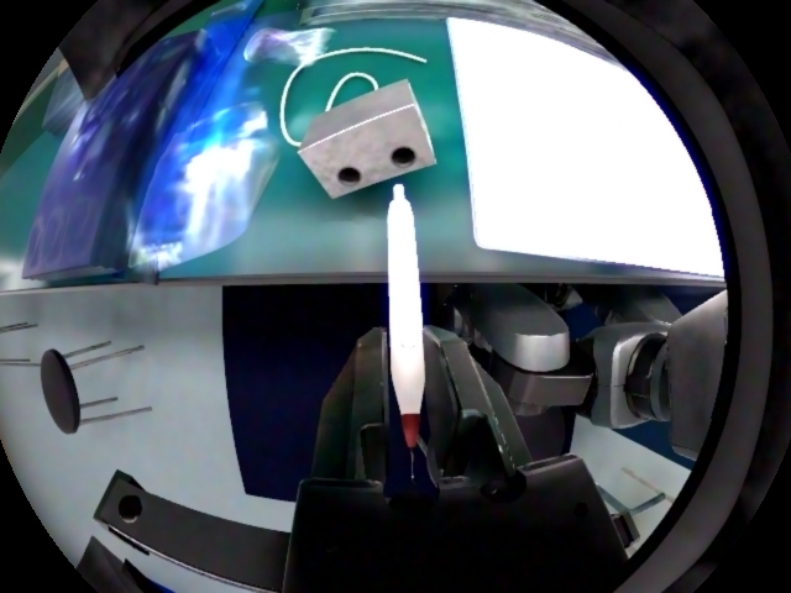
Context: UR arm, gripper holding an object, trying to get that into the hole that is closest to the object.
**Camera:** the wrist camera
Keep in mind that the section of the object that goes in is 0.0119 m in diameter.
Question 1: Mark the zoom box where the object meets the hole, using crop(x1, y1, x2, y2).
crop(320, 120, 460, 260)
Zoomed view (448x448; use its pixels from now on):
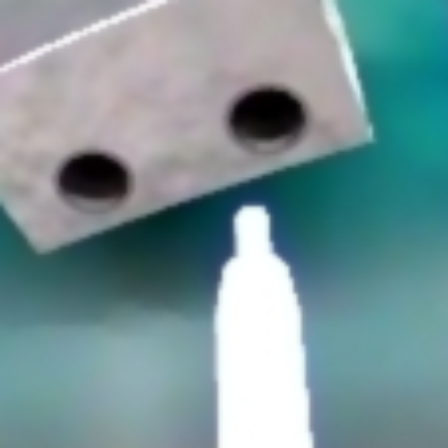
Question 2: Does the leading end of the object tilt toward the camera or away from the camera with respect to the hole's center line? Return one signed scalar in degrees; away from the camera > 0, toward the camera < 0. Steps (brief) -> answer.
If it were straight, the object would be seen about 38° from end-on
It's seen about 40° from end-on
Its back end leans 40 - 38 = 2° away from the camera, so its leading end points toward the camera
Answer: -2
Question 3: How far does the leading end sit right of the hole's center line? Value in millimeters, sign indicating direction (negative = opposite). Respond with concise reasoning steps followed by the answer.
Leading end at (251, 218), hole at (267, 119)
Gap along the axis ≈ 29.2 mm
Pushed straight in, it lands at (245, 124)
Its miss has a component of 22.2 px left
Scale that way ≈ 5.48 px/mm
Offset = 22.2 / 5.48 = 4.1 mm
Answer: -4.1
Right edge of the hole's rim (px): (305, 117)
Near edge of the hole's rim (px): (265, 88)
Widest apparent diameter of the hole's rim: 75 px
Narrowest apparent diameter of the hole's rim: 61 px
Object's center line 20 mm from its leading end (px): (256, 304)
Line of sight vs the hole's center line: 32°
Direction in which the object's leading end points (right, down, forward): [-0.03, -0.88, 0.48]
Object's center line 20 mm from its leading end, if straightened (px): (257, 300)
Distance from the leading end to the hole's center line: 4.1 mm
